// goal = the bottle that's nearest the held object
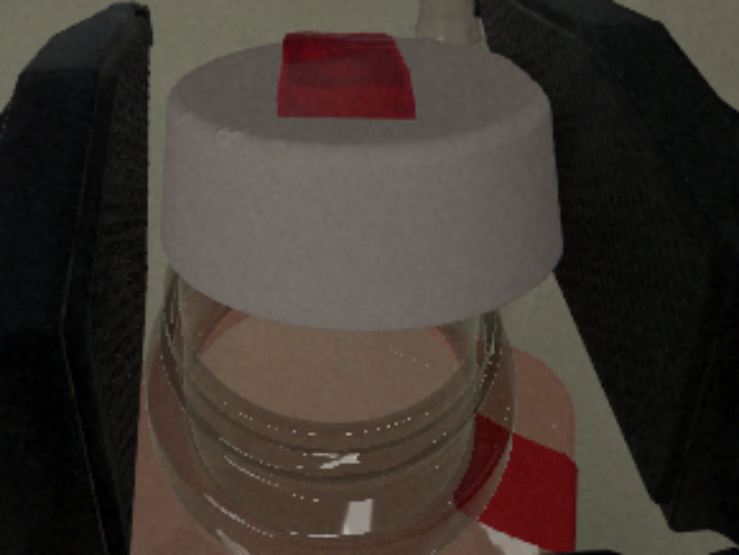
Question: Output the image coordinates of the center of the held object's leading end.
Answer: [359, 220]
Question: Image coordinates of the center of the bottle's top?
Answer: [328, 275]
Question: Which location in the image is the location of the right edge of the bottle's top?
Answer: [497, 281]
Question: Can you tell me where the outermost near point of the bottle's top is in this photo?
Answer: [324, 437]
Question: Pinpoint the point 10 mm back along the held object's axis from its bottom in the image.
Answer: [356, 125]
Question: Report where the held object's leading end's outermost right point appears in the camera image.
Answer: [561, 220]
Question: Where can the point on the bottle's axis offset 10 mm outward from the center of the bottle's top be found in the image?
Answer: [327, 203]
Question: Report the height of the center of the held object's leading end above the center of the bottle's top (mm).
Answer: 8
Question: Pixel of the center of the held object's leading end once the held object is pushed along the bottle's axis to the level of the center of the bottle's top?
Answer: [358, 280]
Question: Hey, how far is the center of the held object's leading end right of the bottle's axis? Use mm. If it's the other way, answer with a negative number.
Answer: 3
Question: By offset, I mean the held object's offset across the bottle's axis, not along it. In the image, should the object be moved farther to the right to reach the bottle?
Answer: No
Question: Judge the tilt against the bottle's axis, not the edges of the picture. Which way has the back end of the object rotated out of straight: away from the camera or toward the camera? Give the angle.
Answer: Away from the camera, 20°
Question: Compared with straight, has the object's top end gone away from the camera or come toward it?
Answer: Away
